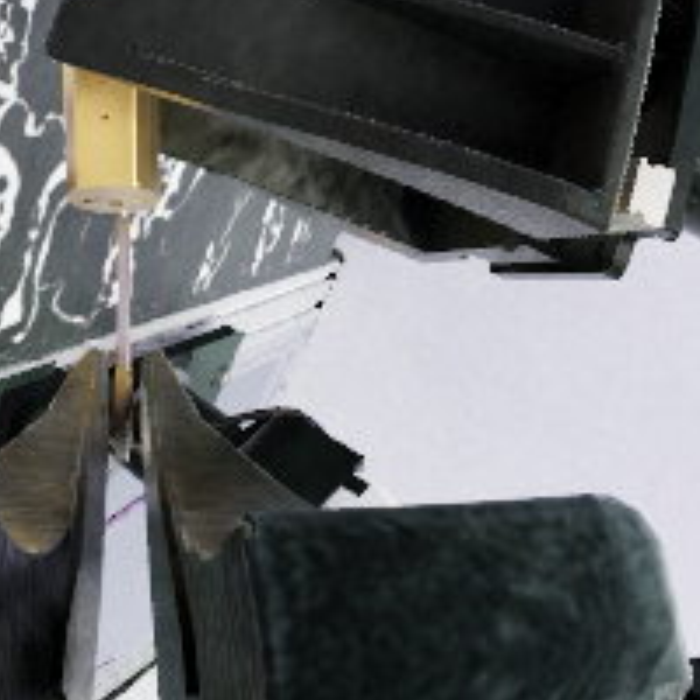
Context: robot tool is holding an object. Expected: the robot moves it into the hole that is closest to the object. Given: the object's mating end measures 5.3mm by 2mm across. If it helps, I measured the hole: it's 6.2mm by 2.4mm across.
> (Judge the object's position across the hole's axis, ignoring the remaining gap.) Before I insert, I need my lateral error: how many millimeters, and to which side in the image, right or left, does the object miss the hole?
1.5 mm, right
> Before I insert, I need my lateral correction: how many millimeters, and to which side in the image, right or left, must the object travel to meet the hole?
1.5 mm, left
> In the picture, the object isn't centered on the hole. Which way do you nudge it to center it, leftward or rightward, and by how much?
Leftward, 1.5 mm
